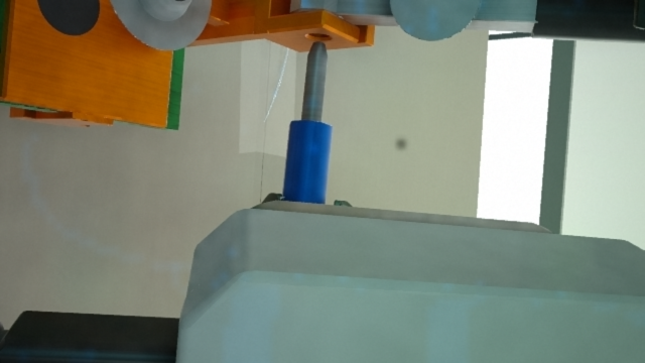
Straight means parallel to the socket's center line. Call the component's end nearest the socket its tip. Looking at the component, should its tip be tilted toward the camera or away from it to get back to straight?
toward

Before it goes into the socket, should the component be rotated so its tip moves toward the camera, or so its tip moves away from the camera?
It should be rotated so its tip moves toward the camera.
